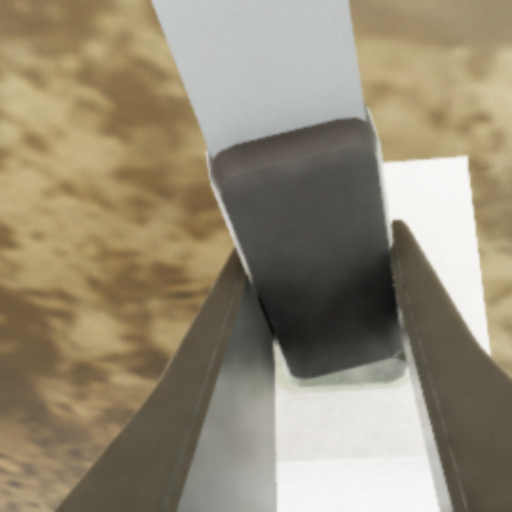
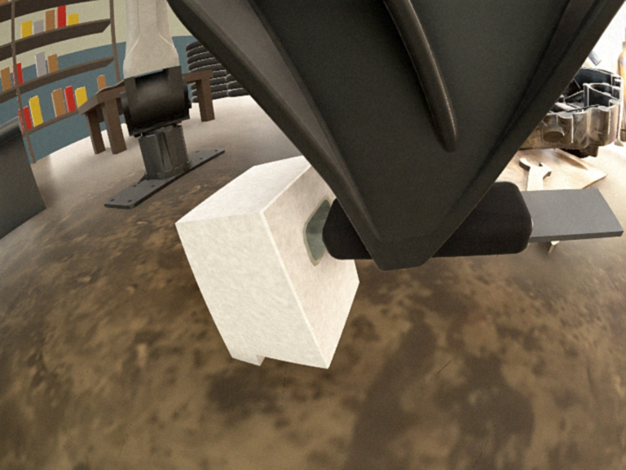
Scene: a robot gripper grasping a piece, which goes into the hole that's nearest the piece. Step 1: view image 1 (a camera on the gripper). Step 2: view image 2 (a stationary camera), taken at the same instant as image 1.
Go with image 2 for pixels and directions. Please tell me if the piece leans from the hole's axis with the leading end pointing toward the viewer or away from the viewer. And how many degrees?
0 deg
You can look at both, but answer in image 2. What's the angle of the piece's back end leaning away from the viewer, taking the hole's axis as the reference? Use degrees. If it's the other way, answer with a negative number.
0
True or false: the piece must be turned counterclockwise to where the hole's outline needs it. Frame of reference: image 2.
False
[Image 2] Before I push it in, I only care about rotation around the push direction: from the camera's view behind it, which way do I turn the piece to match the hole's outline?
Clockwise
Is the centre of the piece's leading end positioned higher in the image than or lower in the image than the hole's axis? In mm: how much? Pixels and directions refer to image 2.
Higher, 0.3 mm
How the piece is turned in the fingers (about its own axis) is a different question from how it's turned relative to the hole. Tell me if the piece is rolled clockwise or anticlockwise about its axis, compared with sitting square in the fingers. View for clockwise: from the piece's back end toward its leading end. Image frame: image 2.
Anticlockwise
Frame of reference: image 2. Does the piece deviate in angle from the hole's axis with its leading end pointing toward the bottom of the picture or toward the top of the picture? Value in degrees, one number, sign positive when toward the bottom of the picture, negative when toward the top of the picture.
0
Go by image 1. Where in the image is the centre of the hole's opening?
(344, 351)
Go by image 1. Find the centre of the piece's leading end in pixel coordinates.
(344, 346)
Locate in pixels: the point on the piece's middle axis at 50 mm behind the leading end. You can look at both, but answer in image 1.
(294, 157)
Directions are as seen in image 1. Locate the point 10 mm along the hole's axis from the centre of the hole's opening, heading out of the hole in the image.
(337, 323)
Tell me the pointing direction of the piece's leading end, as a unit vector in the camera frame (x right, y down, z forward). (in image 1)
[0.14, 0.61, 0.78]
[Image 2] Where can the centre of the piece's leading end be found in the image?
(330, 226)
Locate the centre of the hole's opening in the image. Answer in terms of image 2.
(321, 228)
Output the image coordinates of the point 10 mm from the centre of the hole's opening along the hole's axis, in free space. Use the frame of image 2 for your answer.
(353, 226)
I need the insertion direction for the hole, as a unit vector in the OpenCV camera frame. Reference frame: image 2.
[-0.90, 0.05, 0.44]
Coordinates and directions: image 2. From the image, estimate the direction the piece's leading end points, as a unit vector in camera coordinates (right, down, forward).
[-0.90, 0.05, 0.44]
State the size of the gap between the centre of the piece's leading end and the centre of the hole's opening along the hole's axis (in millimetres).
2.9 mm
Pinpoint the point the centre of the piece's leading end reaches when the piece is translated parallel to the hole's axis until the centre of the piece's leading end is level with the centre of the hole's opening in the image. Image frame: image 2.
(321, 227)
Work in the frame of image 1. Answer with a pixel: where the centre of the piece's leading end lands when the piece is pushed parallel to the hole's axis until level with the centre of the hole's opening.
(346, 354)
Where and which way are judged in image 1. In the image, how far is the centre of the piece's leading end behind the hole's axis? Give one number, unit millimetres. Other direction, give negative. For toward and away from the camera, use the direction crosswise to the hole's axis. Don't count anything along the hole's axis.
-0.6
